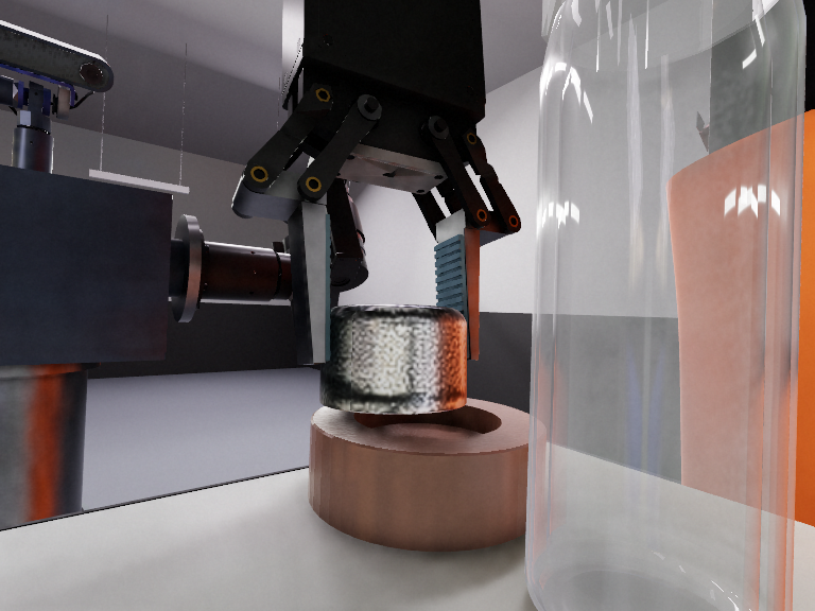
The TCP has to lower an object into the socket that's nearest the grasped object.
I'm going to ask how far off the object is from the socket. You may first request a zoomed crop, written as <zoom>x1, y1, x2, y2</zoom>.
<zoom>160, 150, 520, 510</zoom>
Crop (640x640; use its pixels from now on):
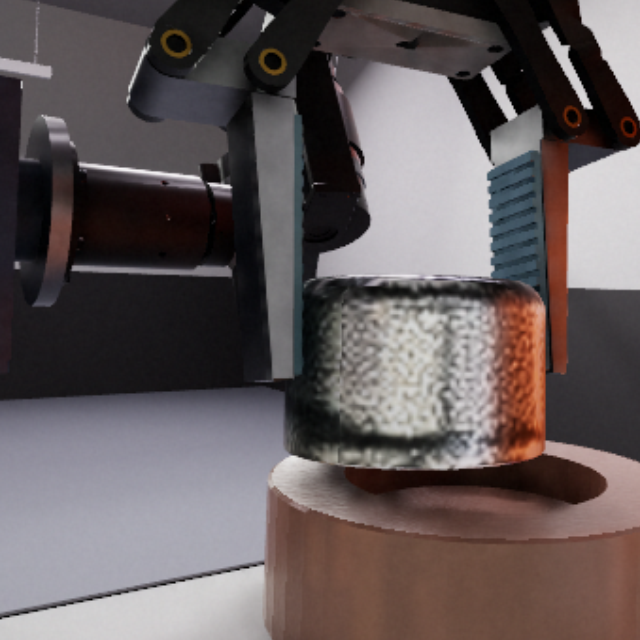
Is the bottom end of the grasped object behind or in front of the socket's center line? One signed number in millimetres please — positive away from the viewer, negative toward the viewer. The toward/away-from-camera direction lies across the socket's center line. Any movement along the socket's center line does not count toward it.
-2
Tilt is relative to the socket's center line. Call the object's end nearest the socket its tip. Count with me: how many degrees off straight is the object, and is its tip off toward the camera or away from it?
3 degrees, toward the camera.
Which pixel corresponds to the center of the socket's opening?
[474, 472]
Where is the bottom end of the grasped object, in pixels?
[414, 446]
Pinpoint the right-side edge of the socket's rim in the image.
[605, 478]
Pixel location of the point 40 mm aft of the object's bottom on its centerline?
[417, 286]
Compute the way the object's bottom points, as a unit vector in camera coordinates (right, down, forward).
[-0.01, 1.00, -0.07]
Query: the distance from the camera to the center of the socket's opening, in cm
19.5 cm
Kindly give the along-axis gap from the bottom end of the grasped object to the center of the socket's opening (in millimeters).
6 mm
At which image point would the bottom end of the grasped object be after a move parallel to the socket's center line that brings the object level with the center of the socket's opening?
[413, 471]
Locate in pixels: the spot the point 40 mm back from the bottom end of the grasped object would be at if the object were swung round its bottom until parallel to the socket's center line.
[420, 285]
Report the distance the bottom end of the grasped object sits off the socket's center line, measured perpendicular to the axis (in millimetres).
15 mm
